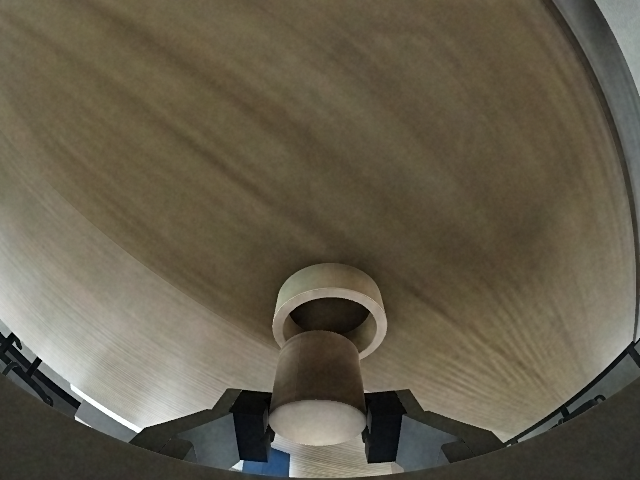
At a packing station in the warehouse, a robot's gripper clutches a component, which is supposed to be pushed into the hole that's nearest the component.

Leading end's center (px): (319, 358)
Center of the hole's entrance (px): (330, 333)
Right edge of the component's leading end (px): (358, 358)
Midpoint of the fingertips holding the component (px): (318, 409)
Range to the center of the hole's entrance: 9.8 cm
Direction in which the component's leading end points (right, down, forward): [0.01, -0.37, 0.93]
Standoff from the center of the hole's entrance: 3.1 mm
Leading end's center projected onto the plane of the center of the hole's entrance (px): (319, 352)
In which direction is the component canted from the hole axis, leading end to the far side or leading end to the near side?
Far side
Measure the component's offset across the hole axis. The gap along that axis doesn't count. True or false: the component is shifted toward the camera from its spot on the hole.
False
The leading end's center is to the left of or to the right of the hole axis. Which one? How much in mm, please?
4.0 mm left
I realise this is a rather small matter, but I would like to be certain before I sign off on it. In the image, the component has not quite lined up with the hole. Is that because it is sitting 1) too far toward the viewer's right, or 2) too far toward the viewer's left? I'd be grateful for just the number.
2
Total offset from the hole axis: 11.4 mm
